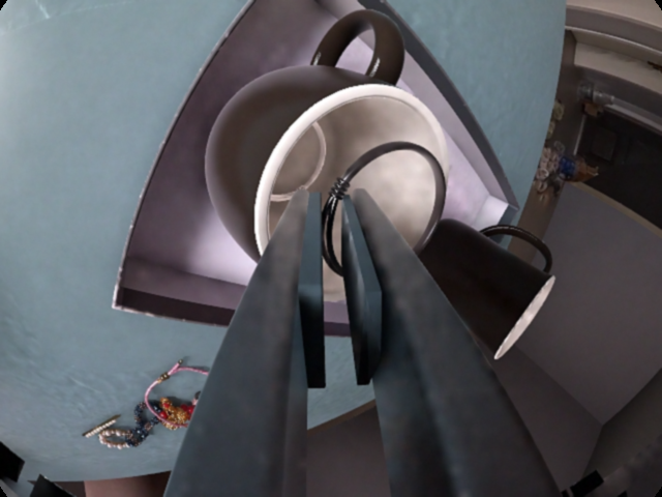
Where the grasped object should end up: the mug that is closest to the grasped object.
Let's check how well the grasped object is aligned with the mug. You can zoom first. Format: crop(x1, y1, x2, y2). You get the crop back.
crop(240, 30, 640, 430)
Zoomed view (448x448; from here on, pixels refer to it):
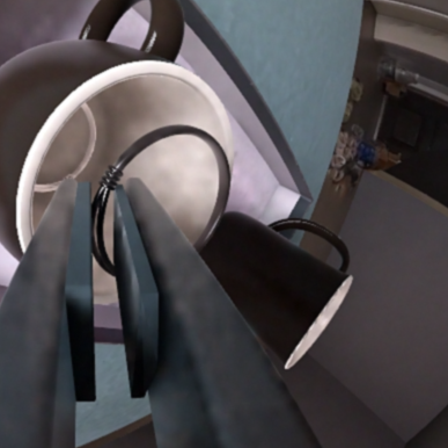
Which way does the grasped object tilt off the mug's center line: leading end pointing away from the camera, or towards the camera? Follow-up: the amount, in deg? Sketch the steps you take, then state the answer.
Leading end at (162, 208)
10 mm back along its center line: (186, 225)
If it were straight, that would be at (187, 225)
The difference has a component of 0.4 px towards the camera
At about 2.35 px/mm, that's 0.4 / 2.35 = 0.2 mm
Its tail end leans asin(0.2 / 10) = 1° that way, so its leading end points away from the camera
Answer: Away, 1 deg
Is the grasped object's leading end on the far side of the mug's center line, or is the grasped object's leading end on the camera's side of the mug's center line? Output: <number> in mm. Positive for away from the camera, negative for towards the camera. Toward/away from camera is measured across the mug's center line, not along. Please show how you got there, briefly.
Leading end at (162, 208), mug at (149, 198)
Gap along the axis ≈ 2.9 mm
Pushed straight in, it lands at (155, 204)
Its miss has a component of 8.1 px away from the camera
Scale that way ≈ 2.53 px/mm
Offset = 8.1 / 2.53 = 3.2 mm
Answer: 3.2
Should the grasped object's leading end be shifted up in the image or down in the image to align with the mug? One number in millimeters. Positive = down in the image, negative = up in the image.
-0.4
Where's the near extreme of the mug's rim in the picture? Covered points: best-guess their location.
(53, 138)
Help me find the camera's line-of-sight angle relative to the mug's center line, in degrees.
46 deg
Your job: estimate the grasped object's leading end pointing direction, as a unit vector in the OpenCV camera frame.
[-0.48, -0.49, 0.72]
